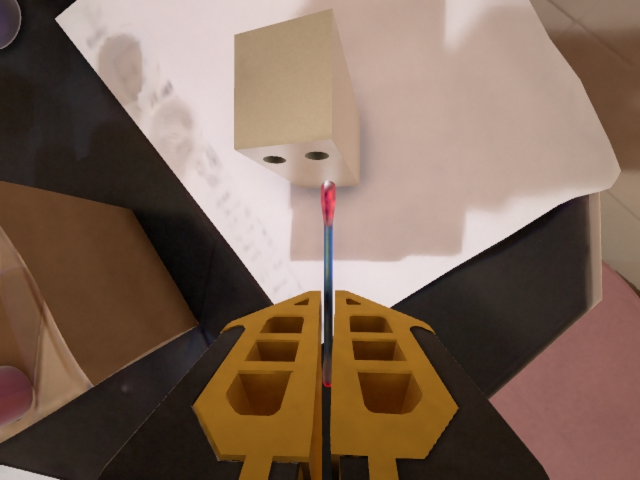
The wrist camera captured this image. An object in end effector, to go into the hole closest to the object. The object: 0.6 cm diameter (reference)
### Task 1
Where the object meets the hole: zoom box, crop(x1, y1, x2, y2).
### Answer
crop(260, 130, 400, 270)
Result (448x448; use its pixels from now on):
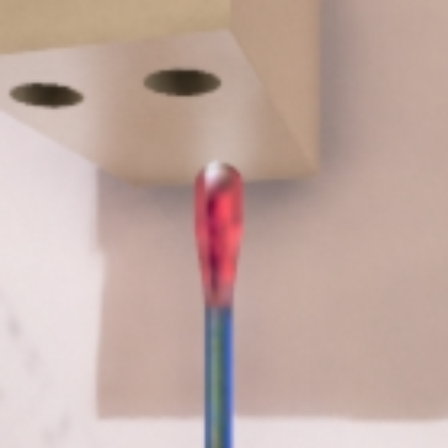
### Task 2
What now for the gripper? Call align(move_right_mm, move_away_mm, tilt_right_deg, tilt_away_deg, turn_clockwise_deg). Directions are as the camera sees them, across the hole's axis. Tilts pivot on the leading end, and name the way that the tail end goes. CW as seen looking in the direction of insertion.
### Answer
align(-4.5, 1.6, 0, 0, 0)
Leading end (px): (218, 162)
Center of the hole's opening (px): (182, 83)
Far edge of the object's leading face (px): (218, 167)
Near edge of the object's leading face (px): (219, 157)
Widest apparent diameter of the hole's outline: 77 px
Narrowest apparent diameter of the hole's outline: 27 px
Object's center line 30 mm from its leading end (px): (218, 407)
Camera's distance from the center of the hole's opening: 10.2 cm
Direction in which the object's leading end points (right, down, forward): [0.00, -1.00, 0.00]
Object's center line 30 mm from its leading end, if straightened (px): (217, 407)
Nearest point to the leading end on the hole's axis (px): (181, 165)
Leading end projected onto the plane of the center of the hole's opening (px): (218, 78)
